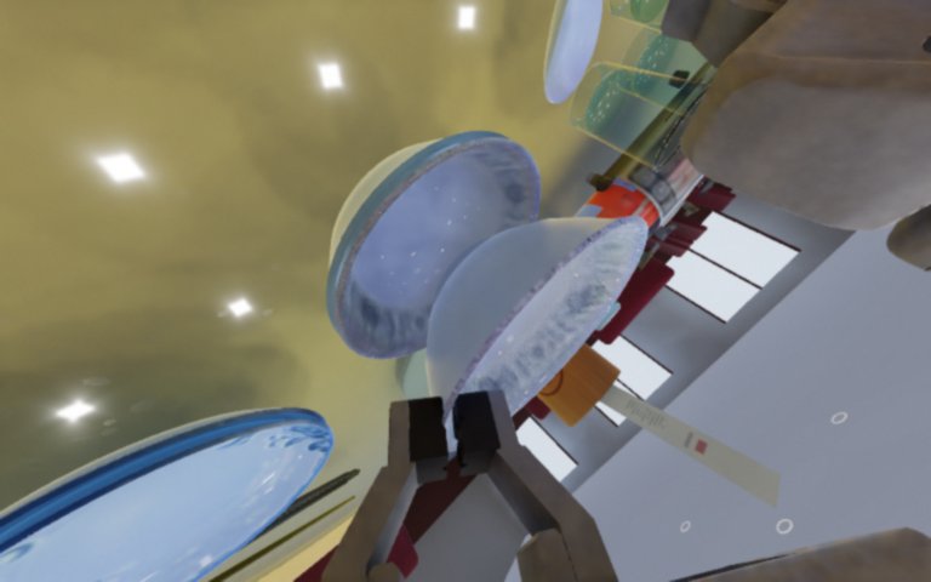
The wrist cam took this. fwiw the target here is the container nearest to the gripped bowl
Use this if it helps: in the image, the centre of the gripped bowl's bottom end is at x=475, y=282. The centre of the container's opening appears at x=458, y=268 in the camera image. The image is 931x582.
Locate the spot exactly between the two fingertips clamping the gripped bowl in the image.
x=446, y=400
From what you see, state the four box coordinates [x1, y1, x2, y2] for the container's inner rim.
[343, 146, 538, 355]
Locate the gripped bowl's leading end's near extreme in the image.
x=452, y=262
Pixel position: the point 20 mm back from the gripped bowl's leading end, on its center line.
x=503, y=307
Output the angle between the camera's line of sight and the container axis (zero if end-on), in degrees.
61
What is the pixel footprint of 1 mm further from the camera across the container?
1.0
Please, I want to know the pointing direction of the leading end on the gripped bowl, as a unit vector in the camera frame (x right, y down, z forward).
[-0.63, -0.58, 0.51]
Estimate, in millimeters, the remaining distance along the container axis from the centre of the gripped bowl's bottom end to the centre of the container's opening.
5.9 mm
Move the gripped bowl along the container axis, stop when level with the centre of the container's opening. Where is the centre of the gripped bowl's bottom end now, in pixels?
x=467, y=275
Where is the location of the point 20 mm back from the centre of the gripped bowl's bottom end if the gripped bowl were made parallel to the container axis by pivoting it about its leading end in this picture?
x=505, y=307
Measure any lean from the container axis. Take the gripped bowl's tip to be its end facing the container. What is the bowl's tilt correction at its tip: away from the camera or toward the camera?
The tip needs 6° toward the camera.
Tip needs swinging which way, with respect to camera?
Toward the camera.
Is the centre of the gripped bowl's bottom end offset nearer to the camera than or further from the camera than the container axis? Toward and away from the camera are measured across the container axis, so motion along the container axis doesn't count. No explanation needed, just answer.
further
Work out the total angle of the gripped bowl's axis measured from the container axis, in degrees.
6
